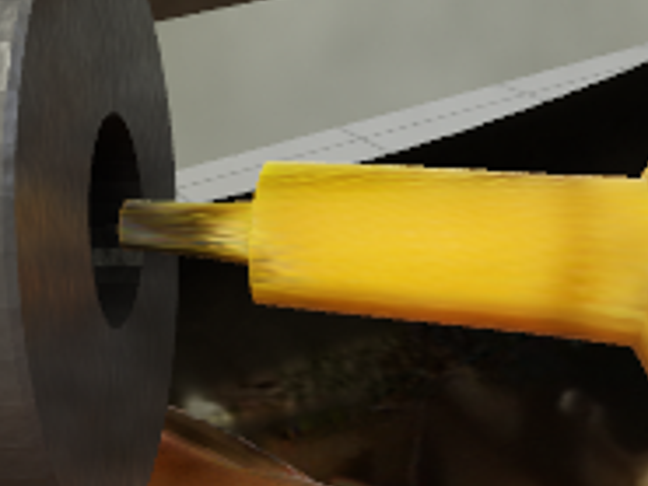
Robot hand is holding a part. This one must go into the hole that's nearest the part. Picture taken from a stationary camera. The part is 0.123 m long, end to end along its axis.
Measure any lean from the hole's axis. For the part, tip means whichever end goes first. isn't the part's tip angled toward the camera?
no
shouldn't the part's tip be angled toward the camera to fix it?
yes
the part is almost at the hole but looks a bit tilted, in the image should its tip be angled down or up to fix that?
its tip should be angled down.
